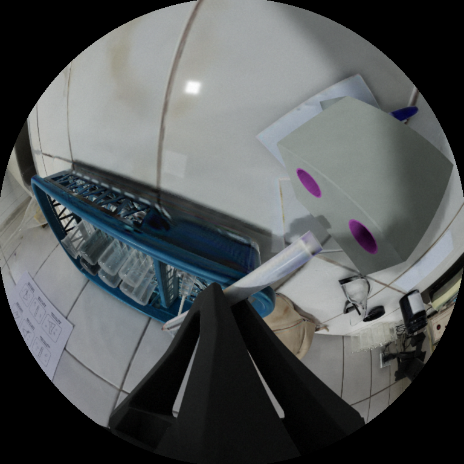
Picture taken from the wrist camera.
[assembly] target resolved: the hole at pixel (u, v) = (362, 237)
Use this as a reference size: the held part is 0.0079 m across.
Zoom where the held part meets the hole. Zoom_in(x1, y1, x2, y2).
zoom_in(230, 160, 420, 350)
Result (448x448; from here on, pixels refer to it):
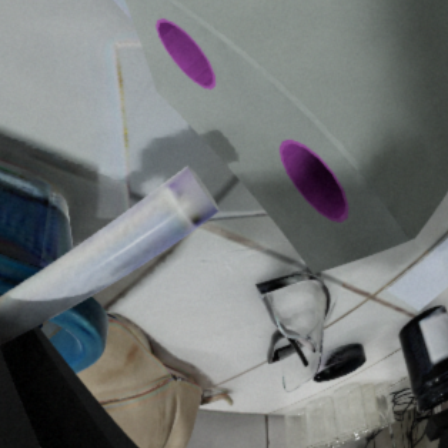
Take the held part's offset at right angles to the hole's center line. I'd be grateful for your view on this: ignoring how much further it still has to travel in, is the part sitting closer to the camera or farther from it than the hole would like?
farther
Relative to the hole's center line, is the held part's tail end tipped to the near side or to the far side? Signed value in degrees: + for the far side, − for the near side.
14
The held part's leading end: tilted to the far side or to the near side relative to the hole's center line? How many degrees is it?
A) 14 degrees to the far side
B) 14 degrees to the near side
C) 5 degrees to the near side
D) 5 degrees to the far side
B
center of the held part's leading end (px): [204, 188]
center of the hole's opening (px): [313, 181]
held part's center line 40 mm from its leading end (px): [9, 316]
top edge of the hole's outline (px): [284, 145]
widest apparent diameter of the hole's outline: 90 px
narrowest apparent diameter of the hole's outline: 35 px
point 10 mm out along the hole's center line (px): [261, 231]
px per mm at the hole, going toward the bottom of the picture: 7.3
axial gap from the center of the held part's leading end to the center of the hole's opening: 12.0 mm
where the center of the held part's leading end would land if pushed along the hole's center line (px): [263, 134]
